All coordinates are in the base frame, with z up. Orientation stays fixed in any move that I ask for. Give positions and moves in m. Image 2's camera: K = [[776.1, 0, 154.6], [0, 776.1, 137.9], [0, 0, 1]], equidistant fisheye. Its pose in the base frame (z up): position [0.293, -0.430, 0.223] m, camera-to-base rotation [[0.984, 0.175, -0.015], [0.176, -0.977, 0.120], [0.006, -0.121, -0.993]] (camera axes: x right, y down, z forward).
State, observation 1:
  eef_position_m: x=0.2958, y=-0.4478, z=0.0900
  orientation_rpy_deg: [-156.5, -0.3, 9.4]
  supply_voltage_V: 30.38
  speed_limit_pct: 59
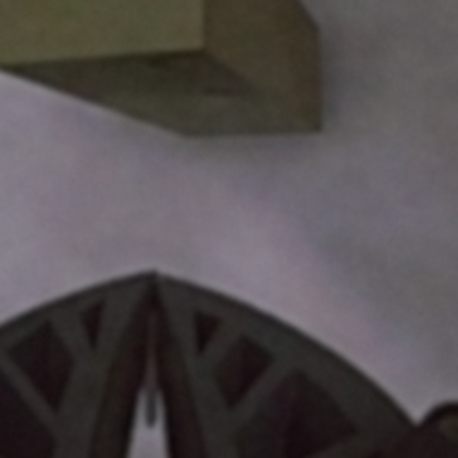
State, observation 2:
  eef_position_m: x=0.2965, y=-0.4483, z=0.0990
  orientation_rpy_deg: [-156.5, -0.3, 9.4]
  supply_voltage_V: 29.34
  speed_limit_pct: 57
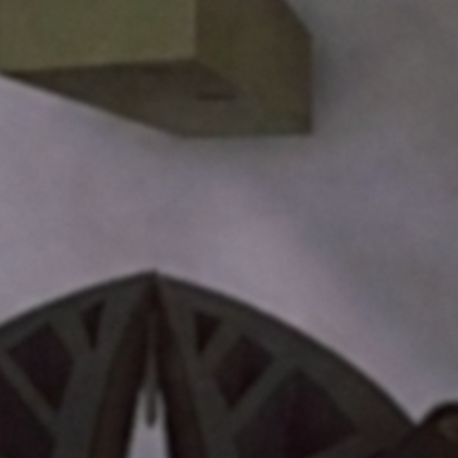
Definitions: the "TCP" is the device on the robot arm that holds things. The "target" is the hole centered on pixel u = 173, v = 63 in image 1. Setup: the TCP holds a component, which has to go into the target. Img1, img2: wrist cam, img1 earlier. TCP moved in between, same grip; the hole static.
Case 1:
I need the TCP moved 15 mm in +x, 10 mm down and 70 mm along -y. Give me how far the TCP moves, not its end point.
x=0.0150, y=-0.0700, z=-0.0100
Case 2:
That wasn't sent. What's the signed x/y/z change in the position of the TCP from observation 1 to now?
x=0.0007, y=-0.0005, z=0.0090
